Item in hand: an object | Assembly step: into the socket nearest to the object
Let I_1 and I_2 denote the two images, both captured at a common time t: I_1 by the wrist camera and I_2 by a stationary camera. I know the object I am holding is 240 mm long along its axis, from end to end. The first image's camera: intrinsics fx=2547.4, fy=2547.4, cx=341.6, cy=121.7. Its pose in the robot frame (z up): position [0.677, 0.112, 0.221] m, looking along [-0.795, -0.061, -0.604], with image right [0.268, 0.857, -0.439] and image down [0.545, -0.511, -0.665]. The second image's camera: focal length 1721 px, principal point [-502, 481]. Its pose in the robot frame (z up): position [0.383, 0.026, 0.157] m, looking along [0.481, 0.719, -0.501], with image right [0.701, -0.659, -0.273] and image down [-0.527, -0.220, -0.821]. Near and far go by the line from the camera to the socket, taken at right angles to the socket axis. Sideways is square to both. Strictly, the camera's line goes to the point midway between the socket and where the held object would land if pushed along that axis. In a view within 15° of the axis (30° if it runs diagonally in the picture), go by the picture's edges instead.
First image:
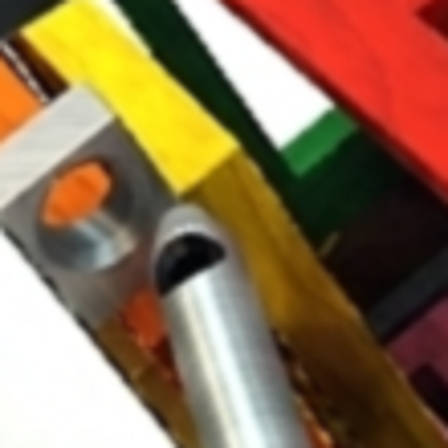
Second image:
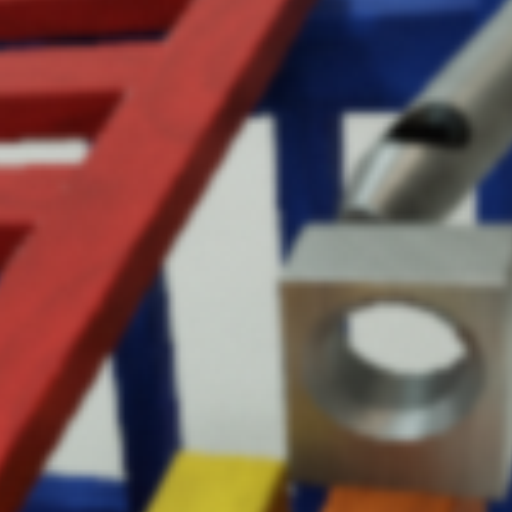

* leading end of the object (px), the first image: [183, 225]
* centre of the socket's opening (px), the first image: [94, 213]
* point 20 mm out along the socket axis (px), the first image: [185, 317]
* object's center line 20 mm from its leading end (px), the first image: [228, 360]
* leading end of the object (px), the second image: [364, 232]
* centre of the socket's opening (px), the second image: [411, 312]
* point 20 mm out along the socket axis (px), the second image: [459, 183]
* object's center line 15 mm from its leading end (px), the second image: [451, 135]
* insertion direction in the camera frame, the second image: [-0.53, 0.57, -0.63]
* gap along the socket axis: 10.7 mm
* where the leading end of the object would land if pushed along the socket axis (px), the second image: [334, 302]
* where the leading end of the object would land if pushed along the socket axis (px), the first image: [134, 173]
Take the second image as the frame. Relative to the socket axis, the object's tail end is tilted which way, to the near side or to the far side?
near side
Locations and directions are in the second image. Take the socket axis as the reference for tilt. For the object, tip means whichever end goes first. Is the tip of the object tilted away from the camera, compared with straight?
Yes
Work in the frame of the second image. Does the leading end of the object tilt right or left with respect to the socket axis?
left
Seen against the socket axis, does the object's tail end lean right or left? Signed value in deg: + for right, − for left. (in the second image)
12.1
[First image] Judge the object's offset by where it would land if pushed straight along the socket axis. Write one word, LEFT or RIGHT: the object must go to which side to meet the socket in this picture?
LEFT
